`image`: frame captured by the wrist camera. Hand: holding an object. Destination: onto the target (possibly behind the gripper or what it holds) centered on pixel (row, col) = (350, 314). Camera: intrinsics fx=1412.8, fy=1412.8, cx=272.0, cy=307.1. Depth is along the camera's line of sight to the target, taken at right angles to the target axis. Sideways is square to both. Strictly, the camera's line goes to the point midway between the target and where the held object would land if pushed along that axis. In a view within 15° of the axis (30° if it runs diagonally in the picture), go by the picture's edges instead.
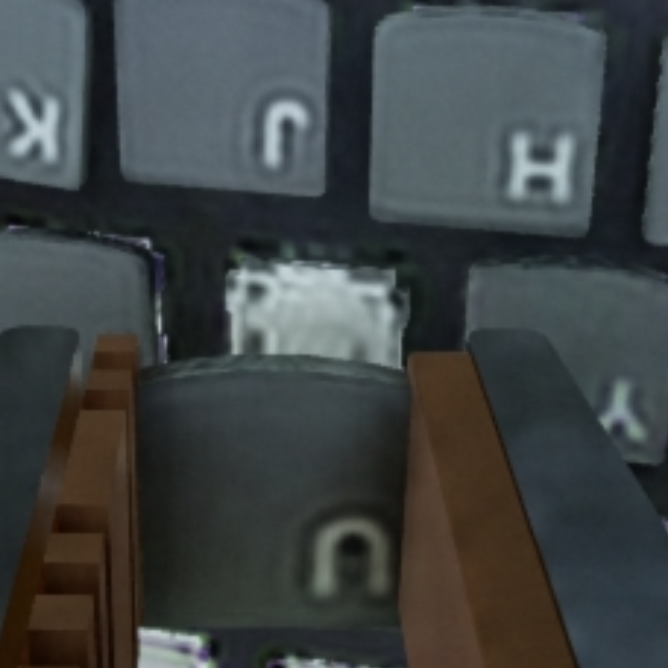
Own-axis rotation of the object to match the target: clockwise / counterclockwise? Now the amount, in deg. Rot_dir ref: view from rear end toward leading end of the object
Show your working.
Across its leading end, its midline runs from (124, 484) to (418, 487)
Matched to the target, that would run from (124, 487) to (419, 484)
So it's rolled about 1° clockwise
Answer: 1° counterclockwise

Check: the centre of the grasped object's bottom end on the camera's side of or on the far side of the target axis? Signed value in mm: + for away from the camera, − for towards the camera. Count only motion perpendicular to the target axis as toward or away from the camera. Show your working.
Leading end at (271, 485), target at (314, 350)
Gap along the axis ≈ 33.0 mm
Pushed straight on, it lands at (380, 257)
Its miss has a component of 112.5 px towards the camera
Scale that way ≈ 12.14 px/mm
Offset = 112.5 / 12.14 = 9.3 mm
Answer: -9.3

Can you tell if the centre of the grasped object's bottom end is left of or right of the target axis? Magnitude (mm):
1.3 mm right

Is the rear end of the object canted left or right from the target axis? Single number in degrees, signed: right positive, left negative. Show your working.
Leading end at (271, 485)
10 mm back along its center line: (275, 602)
If it were straight, that would be at (219, 596)
The difference has a component of 52.7 px right
At about 21.99 px/mm, that's 52.7 / 21.99 = 2.4 mm
Its rear end leans asin(2.4 / 10) = 14° that way, so its leading end points left
Answer: +14
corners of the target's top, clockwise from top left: (225, 260), (408, 276), (402, 438), (228, 417)
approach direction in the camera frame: [0.24, -0.39, 0.89]
